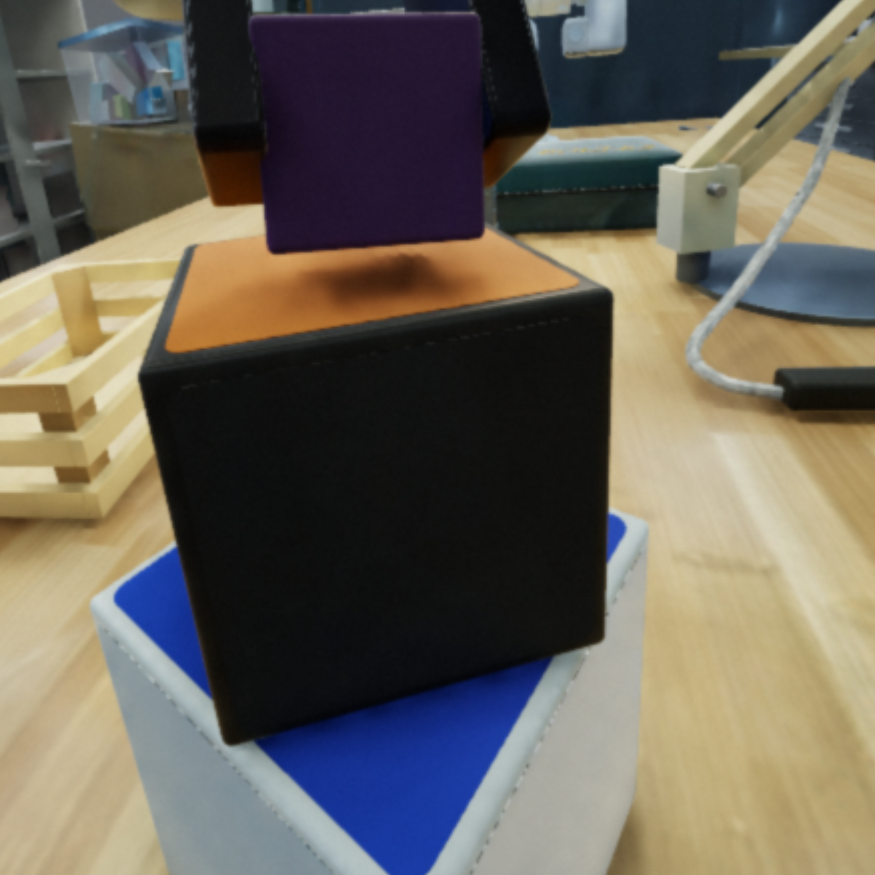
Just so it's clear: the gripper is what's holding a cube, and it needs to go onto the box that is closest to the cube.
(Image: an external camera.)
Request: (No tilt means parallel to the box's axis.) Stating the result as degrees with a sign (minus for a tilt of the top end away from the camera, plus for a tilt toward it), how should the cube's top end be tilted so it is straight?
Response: +7°
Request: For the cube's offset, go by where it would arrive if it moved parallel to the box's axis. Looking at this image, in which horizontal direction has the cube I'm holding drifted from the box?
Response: To the right.
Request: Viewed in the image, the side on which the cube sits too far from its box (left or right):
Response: Right
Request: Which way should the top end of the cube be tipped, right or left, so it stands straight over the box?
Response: It should be tipped left.
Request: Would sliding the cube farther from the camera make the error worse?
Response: No
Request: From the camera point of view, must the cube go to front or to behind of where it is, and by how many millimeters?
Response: To behind, 8.8 mm
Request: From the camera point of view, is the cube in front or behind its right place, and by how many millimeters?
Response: In front, 8.8 mm
